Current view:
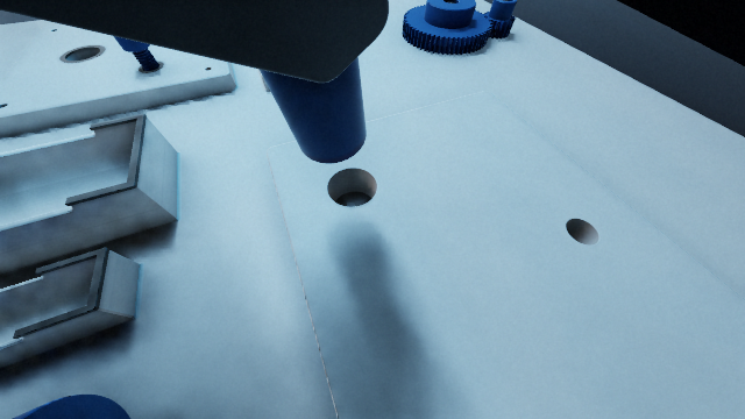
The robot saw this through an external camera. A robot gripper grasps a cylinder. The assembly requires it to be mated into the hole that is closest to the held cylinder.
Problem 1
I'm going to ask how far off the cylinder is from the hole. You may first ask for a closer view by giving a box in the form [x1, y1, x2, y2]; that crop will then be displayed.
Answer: [160, 0, 470, 310]
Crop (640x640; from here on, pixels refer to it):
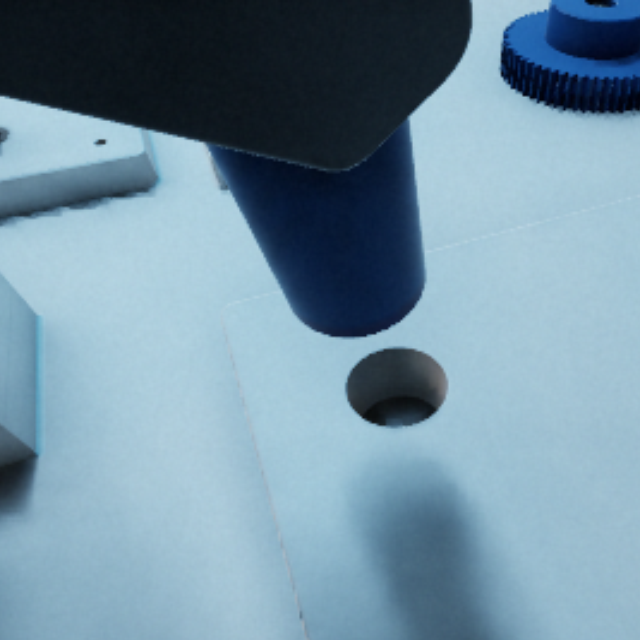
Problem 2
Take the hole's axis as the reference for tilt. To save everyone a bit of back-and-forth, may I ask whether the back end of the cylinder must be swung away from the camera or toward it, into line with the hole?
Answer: Away
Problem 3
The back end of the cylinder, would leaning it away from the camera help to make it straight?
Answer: Yes
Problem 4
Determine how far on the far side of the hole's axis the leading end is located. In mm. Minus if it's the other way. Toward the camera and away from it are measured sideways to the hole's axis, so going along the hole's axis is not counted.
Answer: -7.0
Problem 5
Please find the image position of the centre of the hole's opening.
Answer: [397, 384]
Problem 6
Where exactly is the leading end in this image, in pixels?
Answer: [356, 281]
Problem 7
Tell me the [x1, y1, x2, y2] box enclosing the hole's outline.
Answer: [346, 347, 447, 426]
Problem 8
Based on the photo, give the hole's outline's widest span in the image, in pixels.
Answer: 102 px
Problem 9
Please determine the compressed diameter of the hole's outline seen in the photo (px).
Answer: 78 px
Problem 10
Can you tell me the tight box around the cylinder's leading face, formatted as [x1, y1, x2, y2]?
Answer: [287, 228, 426, 340]
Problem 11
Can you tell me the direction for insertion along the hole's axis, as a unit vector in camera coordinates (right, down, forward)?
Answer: [-0.01, 0.55, 0.83]
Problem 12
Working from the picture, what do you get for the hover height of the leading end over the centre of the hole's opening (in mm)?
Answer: 27.4 mm
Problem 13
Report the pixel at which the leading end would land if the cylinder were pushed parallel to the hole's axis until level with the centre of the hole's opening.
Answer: [378, 421]
